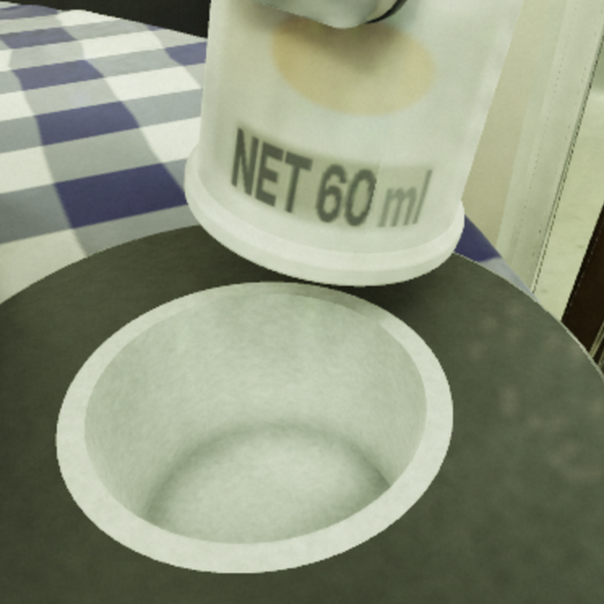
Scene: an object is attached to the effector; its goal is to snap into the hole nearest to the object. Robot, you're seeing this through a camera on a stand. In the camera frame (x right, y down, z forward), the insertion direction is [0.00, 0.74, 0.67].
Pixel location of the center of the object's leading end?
(325, 201)

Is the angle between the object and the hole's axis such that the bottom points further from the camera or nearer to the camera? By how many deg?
Further, 3°

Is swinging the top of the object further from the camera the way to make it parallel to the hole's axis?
Yes

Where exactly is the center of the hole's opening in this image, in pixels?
(258, 393)

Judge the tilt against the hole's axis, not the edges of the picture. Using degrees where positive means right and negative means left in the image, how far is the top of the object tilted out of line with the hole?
10°

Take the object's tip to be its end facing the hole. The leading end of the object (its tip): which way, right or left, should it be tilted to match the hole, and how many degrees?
Right, 10°

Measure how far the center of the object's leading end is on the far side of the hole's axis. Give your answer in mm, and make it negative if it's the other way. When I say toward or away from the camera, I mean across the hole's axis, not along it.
27.6

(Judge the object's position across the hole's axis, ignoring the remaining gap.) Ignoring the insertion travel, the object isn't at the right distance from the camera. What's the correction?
Bring it closer to the camera.

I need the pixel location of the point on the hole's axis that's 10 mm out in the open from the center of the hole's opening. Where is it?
(252, 341)

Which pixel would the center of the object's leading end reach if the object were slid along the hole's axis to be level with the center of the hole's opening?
(325, 282)

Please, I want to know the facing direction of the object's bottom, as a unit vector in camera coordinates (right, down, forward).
[-0.17, 0.70, 0.70]

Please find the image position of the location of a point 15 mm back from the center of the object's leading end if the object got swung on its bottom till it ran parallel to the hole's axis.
(324, 108)

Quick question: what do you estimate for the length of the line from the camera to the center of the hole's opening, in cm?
8.9 cm

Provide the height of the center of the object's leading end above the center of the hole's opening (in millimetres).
16.2 mm
